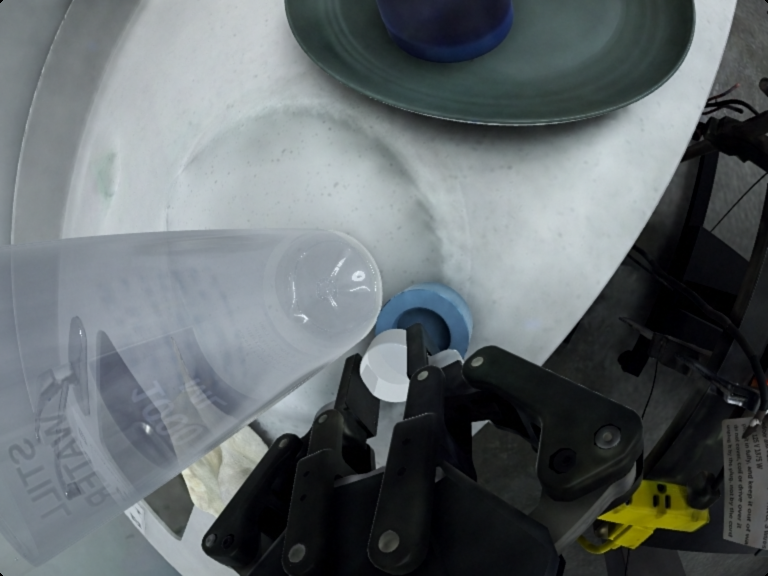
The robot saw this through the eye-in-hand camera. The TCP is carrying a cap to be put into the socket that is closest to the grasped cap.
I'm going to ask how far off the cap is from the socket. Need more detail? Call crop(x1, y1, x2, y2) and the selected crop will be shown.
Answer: crop(320, 250, 490, 420)
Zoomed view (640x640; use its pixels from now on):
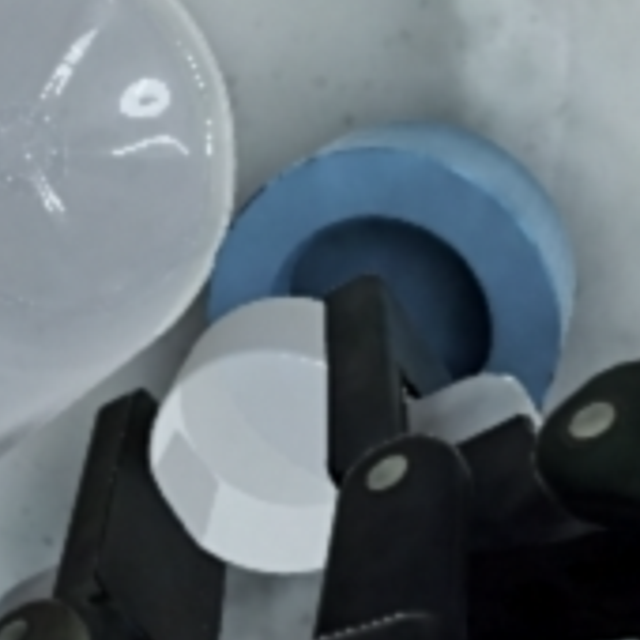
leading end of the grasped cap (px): [293, 405]
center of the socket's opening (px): [377, 329]
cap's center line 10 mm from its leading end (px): [282, 438]
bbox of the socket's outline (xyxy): [266, 216, 491, 436]
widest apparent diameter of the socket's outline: 231 px
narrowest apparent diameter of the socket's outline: 215 px
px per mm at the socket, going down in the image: 7.2
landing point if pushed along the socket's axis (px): [313, 381]
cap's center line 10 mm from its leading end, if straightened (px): [269, 434]
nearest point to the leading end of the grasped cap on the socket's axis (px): [360, 351]
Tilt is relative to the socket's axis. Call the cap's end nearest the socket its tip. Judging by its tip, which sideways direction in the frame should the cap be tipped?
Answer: Right
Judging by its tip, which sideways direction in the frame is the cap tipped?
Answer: Left
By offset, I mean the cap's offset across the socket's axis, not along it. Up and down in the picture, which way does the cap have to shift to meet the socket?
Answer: Up
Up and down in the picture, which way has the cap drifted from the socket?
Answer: Down
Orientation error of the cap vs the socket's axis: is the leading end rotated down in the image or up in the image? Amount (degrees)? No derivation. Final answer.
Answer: 3° up
